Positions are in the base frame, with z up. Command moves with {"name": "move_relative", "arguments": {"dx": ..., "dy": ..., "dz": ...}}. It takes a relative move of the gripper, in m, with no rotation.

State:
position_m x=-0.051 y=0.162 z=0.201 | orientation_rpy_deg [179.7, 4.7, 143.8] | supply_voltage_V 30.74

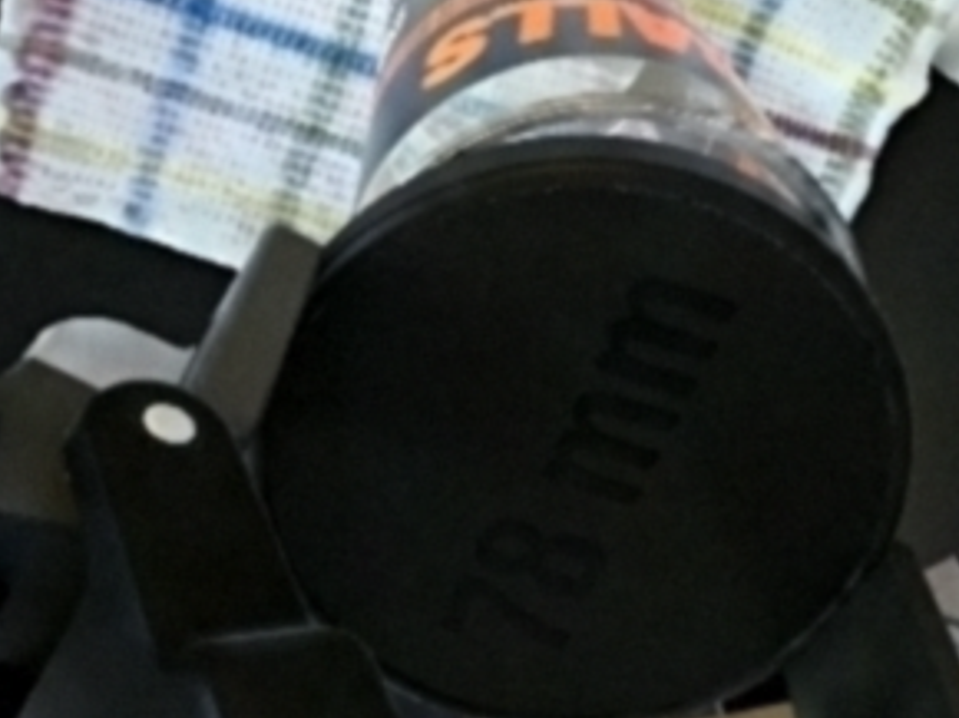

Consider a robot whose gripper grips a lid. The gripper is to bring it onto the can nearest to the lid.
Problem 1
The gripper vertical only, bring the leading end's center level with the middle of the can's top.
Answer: {"name": "move_relative", "arguments": {"dx": 0.000, "dy": 0.000, "dz": -0.016}}
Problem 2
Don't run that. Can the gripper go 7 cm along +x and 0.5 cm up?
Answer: {"name": "move_relative", "arguments": {"dx": 0.070, "dy": 0.000, "dz": 0.005}}
